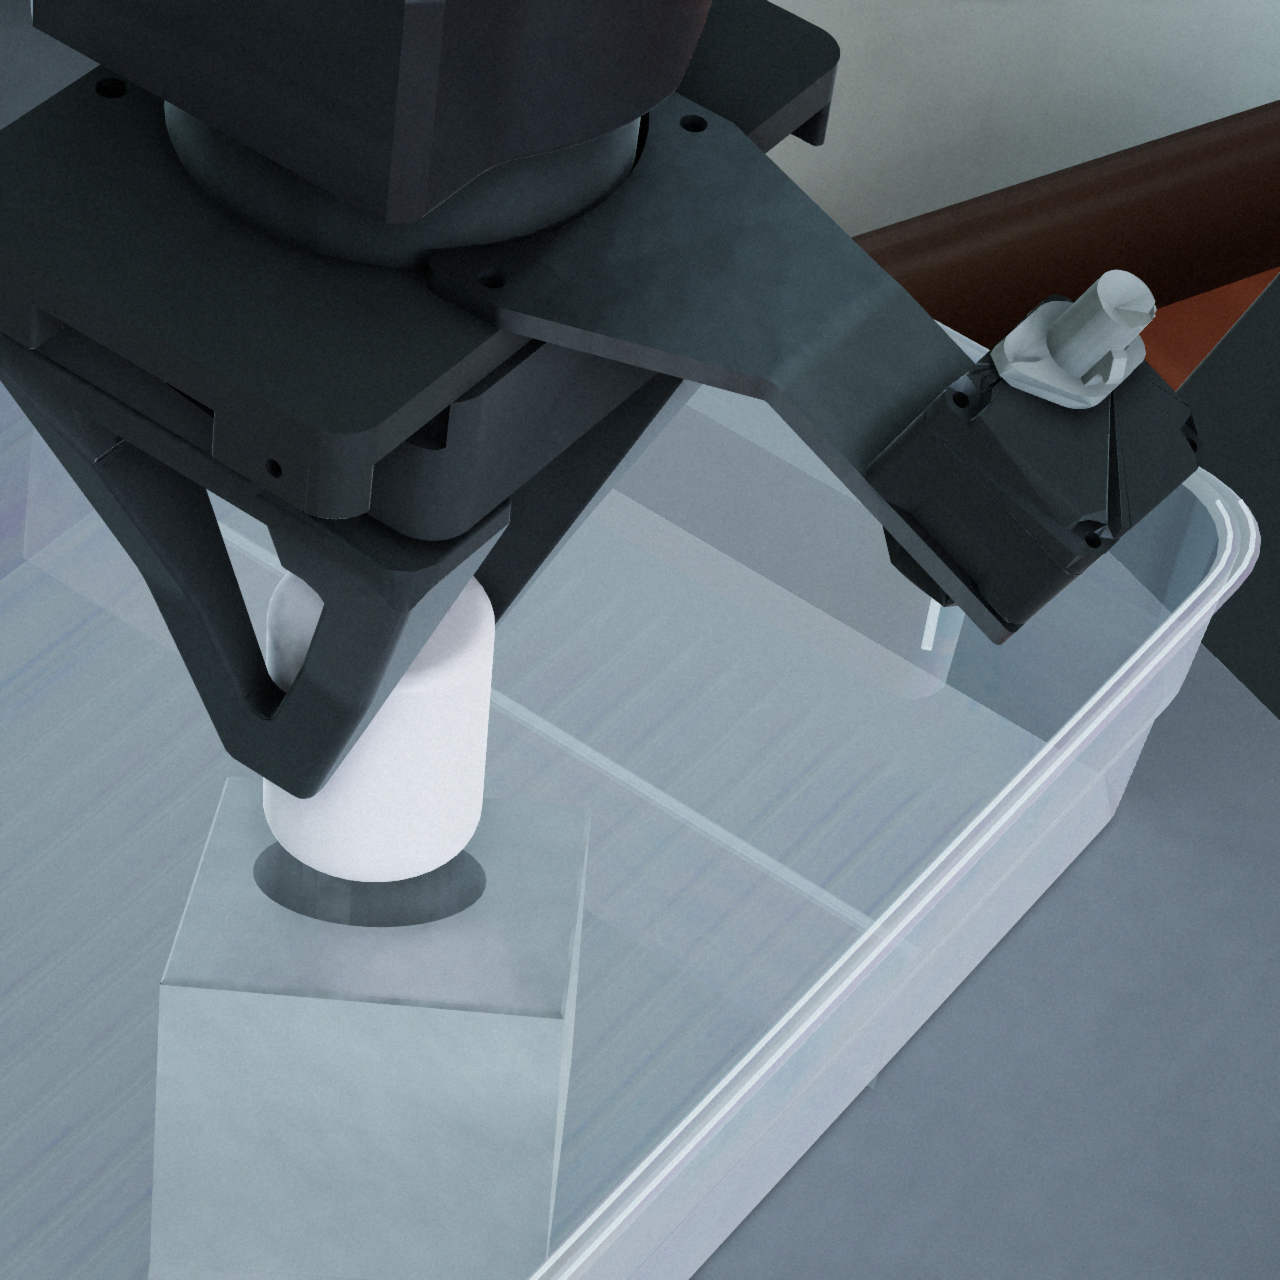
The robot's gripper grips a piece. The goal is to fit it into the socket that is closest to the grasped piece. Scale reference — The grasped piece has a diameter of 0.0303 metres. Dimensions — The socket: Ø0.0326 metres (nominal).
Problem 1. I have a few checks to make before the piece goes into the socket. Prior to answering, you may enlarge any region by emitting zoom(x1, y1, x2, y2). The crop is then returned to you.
zoom(140, 590, 520, 970)
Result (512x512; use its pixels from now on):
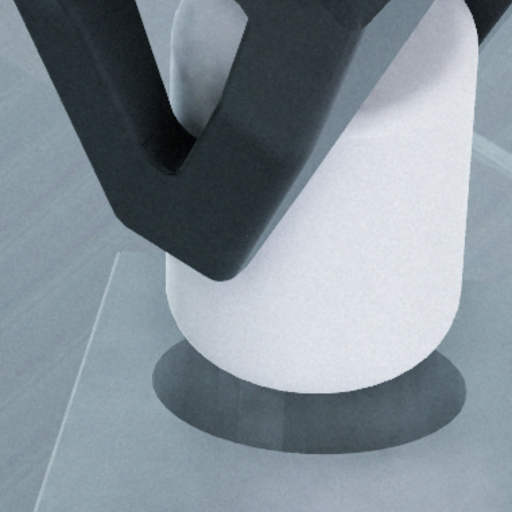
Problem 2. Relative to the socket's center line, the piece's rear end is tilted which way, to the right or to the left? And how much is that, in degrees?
0°
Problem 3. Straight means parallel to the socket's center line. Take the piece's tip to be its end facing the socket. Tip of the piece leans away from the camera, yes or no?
Yes
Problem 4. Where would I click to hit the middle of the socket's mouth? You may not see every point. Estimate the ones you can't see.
(309, 383)
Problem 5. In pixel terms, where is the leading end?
(312, 295)
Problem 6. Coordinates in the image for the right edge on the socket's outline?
(467, 392)
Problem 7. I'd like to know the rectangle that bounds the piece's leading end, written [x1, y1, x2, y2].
[167, 195, 457, 400]
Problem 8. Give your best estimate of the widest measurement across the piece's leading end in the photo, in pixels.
291
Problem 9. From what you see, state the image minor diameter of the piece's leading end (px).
205
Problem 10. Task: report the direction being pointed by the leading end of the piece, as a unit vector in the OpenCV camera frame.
[-0.08, 0.73, 0.68]
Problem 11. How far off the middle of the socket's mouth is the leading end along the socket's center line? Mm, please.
10.0 mm
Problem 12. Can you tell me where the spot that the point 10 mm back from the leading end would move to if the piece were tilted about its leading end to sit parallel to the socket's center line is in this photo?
(317, 207)
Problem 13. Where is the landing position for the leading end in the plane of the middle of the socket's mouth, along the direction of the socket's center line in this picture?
(307, 383)
